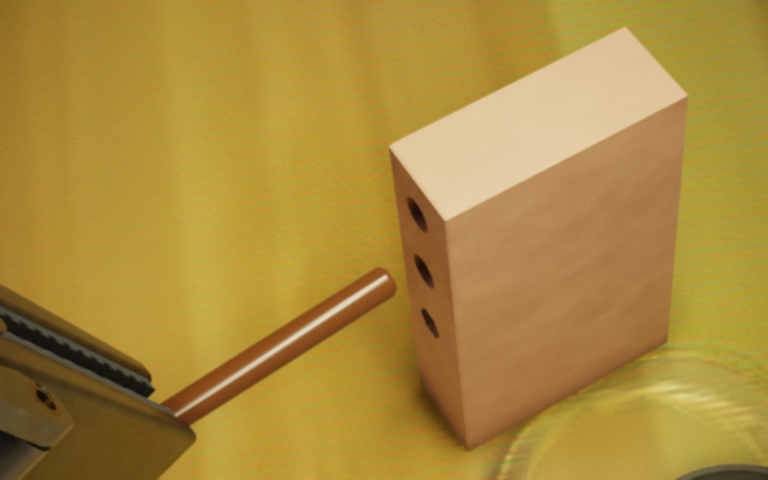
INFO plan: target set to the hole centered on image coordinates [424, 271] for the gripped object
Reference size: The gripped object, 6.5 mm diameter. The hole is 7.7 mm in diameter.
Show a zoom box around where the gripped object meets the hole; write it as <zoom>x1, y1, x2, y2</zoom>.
<zoom>280, 170, 510, 400</zoom>
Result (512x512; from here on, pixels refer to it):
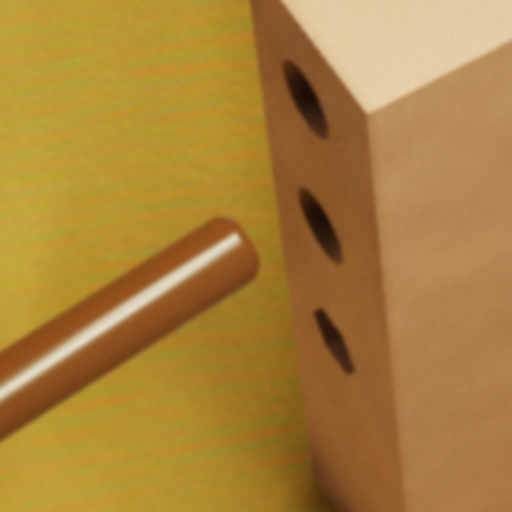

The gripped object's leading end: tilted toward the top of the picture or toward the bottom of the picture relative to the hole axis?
Up

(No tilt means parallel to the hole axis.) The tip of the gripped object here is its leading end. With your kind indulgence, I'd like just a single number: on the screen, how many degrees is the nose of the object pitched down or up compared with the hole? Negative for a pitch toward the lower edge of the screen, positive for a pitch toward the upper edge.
+5°

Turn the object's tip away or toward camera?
toward

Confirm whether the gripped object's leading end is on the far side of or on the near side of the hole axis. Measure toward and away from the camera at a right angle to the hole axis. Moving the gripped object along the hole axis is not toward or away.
Near side

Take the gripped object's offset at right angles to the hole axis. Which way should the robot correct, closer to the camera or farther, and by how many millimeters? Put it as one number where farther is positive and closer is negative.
+6.5 mm
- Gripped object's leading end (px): [242, 243]
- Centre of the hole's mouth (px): [320, 225]
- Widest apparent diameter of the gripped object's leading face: 76 px
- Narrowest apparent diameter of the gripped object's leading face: 21 px
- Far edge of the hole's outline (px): [311, 230]
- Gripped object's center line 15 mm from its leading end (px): [99, 333]
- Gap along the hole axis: 8.4 mm
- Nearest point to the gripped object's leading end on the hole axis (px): [238, 269]
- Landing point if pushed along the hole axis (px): [326, 199]
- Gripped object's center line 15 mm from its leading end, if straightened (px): [90, 322]
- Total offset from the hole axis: 6.7 mm
